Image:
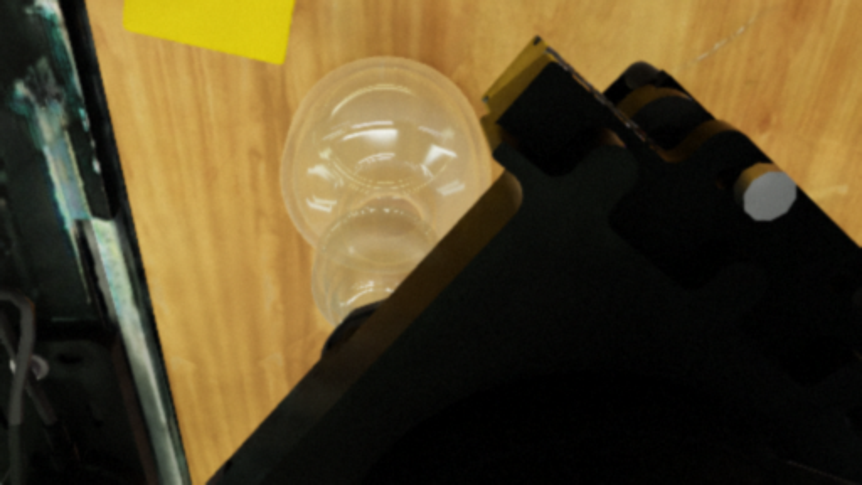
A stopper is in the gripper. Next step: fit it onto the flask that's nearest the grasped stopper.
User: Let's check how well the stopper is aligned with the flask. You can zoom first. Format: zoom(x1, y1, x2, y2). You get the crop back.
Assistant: zoom(250, 130, 480, 360)
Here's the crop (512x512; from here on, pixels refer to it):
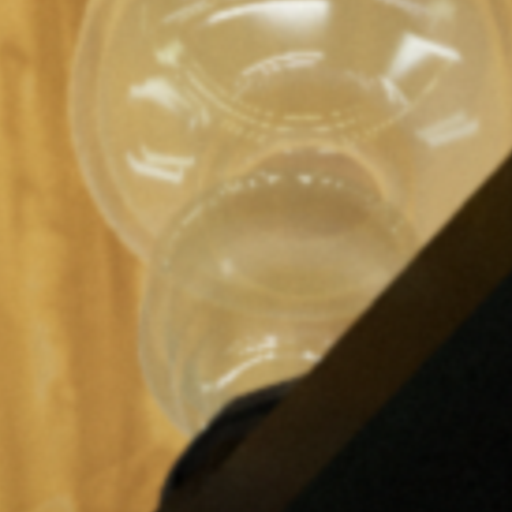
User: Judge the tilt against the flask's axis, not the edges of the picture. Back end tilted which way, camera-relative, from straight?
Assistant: Toward the camera.
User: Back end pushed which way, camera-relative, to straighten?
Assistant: Away from the camera.
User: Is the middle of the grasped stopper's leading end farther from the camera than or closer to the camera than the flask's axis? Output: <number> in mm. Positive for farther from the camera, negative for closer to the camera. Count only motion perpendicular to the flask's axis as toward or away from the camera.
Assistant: -0.7
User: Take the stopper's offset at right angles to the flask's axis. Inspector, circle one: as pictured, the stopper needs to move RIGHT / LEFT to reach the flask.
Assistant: Right
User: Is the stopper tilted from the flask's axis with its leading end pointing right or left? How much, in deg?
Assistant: 0°
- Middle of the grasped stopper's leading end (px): [289, 297]
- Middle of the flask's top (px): [308, 219]
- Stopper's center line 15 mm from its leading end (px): [289, 353]
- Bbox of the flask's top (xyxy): [207, 131, 410, 302]
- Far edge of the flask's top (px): [309, 303]
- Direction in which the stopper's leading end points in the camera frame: [-0.06, -0.44, 0.90]
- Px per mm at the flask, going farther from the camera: 5.9
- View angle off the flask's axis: 32°
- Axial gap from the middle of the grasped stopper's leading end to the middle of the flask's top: 20.9 mm
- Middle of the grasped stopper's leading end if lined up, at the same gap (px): [310, 301]
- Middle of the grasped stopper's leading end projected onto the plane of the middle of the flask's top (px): [288, 215]
